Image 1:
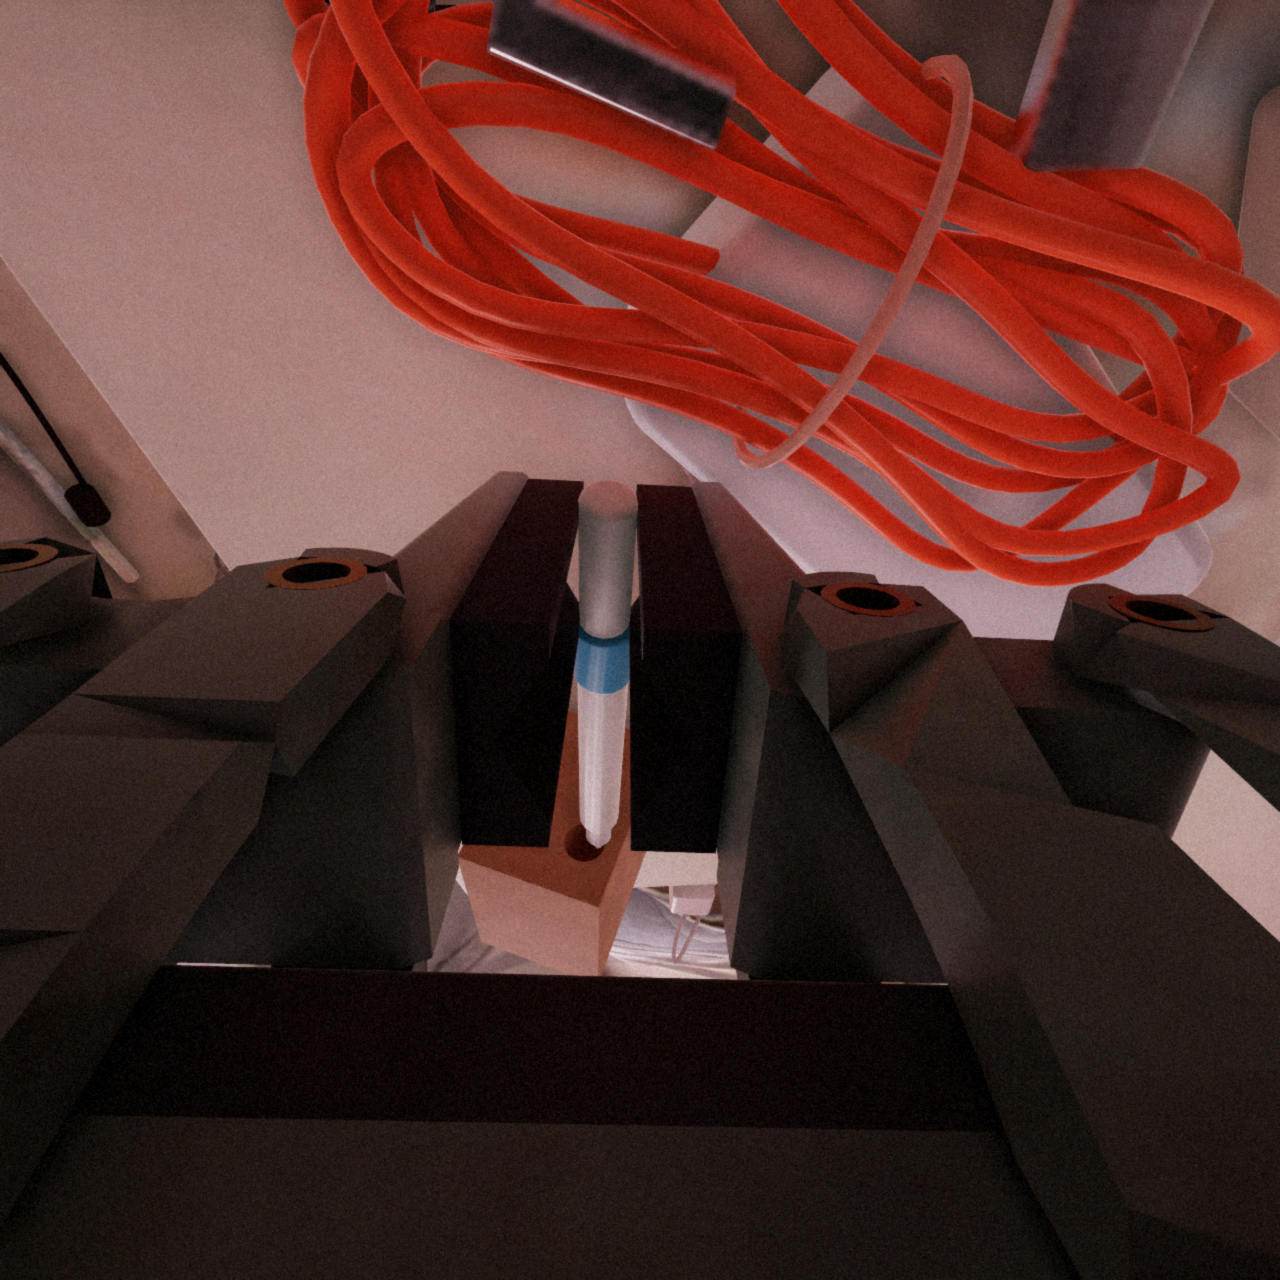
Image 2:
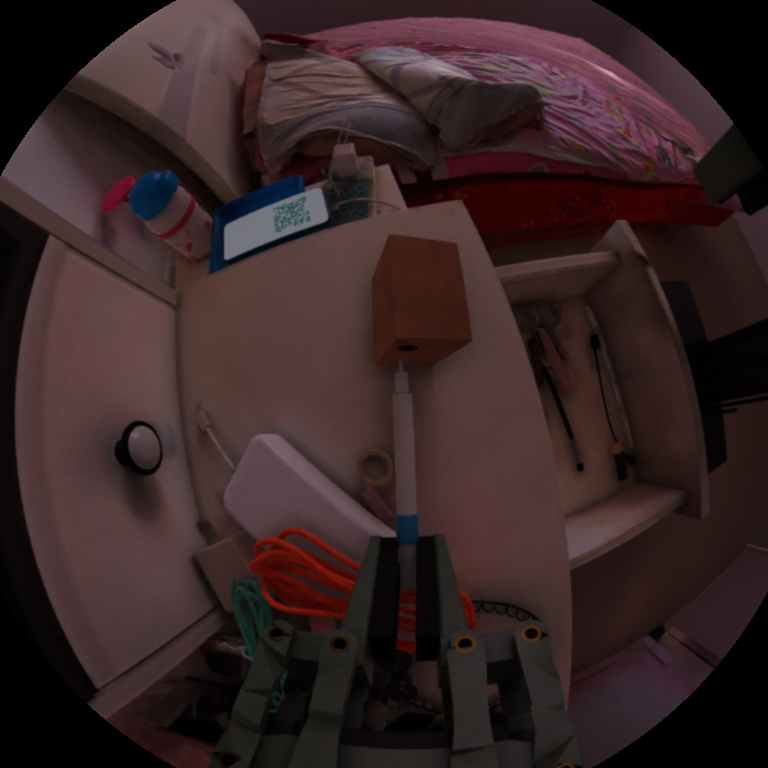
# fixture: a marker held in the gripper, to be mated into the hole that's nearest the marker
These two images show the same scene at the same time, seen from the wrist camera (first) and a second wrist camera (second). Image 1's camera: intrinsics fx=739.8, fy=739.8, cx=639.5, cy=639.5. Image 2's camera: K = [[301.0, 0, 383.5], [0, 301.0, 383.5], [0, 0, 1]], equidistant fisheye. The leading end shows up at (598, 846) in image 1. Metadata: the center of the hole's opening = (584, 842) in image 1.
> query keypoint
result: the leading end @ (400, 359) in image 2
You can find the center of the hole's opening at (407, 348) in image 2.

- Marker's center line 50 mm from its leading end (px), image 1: (601, 728)
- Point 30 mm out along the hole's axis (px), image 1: (583, 773)
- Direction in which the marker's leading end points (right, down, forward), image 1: [-0.06, 0.63, 0.77]
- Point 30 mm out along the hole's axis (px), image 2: (411, 413)
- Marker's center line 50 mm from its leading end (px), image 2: (405, 474)
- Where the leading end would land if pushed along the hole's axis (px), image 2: (399, 346)
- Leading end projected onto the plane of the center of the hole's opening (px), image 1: (598, 858)
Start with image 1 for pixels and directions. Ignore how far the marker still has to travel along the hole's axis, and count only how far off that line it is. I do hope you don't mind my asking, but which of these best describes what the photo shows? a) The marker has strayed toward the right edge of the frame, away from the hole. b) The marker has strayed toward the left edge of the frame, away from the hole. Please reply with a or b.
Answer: a
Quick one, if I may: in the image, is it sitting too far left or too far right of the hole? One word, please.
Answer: right
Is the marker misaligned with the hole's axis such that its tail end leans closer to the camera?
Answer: Yes
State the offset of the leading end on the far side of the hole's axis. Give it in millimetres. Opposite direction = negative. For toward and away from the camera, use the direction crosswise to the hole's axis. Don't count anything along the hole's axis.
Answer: -4.1
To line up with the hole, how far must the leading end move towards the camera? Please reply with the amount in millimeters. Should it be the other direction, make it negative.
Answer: -4.1
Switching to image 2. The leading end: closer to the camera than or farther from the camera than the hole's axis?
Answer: Closer
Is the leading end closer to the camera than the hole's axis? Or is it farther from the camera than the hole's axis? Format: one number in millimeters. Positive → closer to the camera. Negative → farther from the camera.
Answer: 3.8
